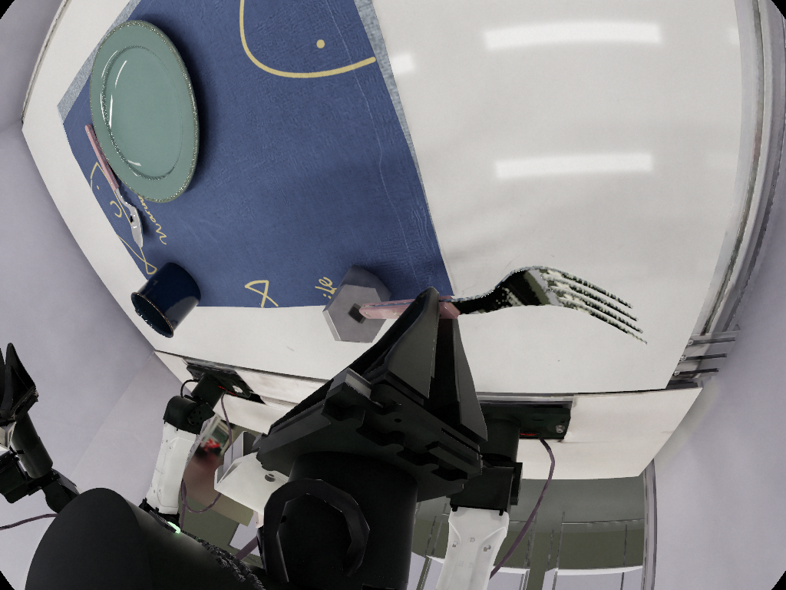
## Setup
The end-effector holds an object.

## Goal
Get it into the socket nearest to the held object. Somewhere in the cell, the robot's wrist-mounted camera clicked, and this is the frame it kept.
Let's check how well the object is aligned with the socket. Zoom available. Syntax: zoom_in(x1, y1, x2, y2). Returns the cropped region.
zoom_in(330, 250, 430, 350)
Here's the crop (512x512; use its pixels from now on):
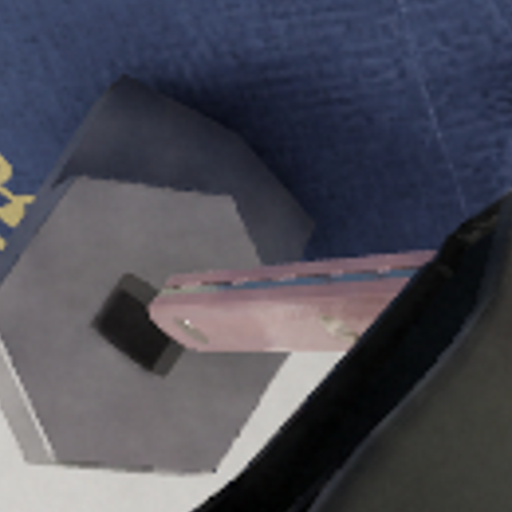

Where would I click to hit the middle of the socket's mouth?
(145, 324)

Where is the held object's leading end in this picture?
(175, 313)

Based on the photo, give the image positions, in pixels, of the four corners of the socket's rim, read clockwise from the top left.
(128, 267), (202, 322), (163, 382), (87, 327)

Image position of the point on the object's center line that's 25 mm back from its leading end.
(242, 310)

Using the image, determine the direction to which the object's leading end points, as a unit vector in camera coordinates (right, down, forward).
[-0.48, 0.06, 0.88]

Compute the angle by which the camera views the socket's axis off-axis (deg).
19

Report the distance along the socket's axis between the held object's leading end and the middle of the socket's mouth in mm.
14.1 mm

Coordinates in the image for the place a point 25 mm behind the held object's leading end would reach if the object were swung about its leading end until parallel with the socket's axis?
(229, 296)

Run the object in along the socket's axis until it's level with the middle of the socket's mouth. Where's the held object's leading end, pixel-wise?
(148, 322)

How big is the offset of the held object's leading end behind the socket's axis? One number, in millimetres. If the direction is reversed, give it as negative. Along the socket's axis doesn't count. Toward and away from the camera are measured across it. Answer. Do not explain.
+0.7

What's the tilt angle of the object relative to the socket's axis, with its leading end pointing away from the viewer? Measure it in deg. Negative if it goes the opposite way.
-3

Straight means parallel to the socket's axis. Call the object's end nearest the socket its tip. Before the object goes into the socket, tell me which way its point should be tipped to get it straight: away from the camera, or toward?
Away

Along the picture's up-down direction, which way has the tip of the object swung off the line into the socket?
Upward

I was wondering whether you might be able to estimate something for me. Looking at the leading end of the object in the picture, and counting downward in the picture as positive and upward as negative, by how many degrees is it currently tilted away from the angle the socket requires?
-6°

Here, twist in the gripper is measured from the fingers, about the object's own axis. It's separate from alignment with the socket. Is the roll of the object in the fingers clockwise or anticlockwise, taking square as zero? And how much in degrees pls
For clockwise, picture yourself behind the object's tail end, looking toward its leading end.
1° clockwise

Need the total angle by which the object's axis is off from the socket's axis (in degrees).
7
